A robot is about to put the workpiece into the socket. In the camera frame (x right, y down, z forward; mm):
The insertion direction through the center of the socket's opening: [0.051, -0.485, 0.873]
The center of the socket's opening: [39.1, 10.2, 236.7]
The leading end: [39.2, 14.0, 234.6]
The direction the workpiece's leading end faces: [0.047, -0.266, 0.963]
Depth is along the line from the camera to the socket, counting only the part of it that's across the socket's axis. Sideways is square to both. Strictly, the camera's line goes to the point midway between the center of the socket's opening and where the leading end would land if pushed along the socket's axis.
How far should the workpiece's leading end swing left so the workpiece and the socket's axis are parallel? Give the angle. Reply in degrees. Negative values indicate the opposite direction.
-3
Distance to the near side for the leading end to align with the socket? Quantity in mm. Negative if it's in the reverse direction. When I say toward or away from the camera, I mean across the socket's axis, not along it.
2.4
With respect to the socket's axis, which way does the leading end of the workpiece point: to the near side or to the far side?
Far side
